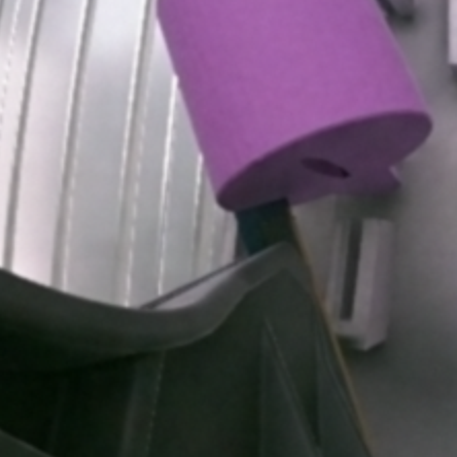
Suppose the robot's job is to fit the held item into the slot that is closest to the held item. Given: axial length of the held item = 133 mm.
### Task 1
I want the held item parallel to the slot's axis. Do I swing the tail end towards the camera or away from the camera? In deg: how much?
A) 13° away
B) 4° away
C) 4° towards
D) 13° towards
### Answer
D
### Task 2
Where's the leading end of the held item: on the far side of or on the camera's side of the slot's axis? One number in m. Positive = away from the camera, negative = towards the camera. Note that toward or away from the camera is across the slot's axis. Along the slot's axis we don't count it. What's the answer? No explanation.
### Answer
-0.0051
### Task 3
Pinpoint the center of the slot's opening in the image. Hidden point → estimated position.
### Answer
(327, 168)
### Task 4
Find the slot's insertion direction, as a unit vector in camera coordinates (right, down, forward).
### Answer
[-0.30, -0.92, 0.24]
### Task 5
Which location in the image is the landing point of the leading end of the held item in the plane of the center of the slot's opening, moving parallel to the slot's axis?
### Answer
(257, 188)
